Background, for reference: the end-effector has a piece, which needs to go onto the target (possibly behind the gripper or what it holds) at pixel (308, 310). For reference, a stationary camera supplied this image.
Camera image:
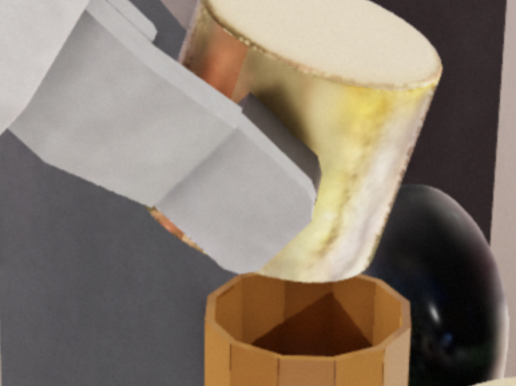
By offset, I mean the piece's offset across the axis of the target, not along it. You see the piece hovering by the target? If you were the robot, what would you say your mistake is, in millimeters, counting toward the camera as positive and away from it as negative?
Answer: -0.9 mm
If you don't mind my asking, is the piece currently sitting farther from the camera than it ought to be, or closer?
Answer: farther
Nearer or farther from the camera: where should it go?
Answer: nearer
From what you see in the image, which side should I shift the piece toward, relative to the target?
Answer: The right
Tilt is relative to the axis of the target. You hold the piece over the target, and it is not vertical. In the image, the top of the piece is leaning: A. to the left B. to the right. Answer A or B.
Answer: B
